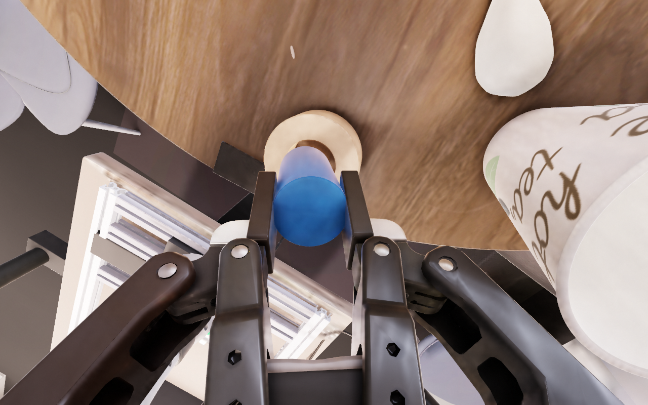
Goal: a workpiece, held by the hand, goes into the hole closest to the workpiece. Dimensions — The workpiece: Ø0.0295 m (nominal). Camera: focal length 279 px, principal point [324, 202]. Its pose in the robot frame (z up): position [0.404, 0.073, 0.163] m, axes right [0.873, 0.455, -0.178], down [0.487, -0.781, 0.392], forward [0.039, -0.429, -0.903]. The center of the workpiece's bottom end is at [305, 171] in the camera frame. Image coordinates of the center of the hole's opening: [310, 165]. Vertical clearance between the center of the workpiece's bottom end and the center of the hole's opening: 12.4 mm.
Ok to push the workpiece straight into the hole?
No. Swing the workpiece's back end 16 degrees left, pivoting on its leading end. Then push it straight in.

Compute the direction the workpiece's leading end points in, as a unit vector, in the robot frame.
[-0.23, -0.15, -0.96]

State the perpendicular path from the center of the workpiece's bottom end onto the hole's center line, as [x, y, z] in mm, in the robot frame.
[-0.1, 0.1, 0.0]

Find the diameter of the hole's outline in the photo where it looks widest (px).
52 px

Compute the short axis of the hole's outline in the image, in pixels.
48 px

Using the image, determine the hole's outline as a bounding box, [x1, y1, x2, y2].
[285, 139, 335, 189]

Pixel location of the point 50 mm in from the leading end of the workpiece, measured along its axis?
[309, 204]

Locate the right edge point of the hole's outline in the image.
[335, 166]

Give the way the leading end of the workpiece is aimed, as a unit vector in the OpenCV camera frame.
[-0.10, -0.37, 0.92]

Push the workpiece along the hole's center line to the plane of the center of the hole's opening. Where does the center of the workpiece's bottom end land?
[310, 165]

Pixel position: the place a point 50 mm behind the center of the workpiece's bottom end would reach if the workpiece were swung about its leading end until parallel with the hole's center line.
[277, 206]
